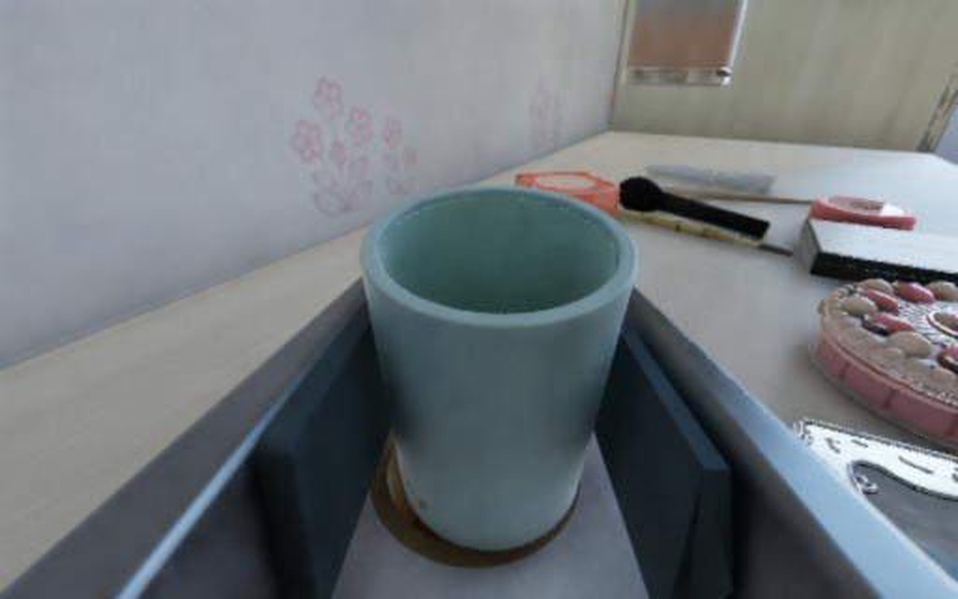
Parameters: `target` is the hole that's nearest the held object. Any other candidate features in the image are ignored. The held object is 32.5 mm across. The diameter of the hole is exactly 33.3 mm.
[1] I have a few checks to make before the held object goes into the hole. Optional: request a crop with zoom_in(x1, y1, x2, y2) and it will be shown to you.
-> zoom_in(260, 49, 810, 599)
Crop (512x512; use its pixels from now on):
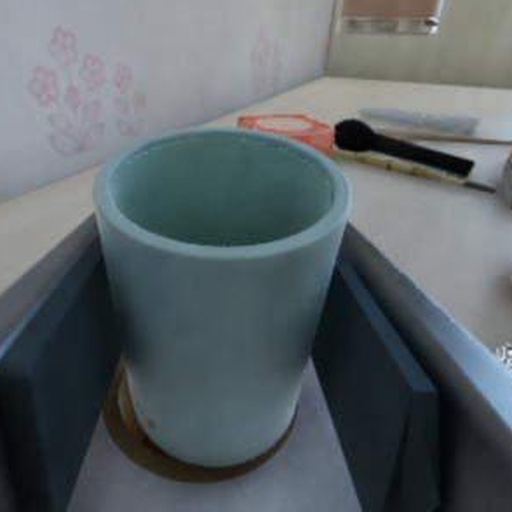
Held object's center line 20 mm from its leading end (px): (215, 318)
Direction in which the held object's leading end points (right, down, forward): [-0.01, 0.79, 0.61]
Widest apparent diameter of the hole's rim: 162 px
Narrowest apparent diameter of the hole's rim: 133 px
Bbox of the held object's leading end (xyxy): [132, 321, 295, 472]

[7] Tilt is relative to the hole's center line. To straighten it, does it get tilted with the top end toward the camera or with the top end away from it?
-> Top away

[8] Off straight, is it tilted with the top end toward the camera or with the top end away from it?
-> Top toward

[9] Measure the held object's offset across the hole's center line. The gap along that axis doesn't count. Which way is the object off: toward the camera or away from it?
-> Toward the camera, 2.0 mm.
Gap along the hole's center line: 2.6 mm
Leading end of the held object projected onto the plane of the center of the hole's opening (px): (213, 393)
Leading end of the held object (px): (213, 384)

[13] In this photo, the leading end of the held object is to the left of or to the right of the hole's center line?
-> Right

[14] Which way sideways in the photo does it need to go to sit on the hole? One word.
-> left
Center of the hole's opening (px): (199, 385)
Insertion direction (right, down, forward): [-0.01, 0.88, 0.47]
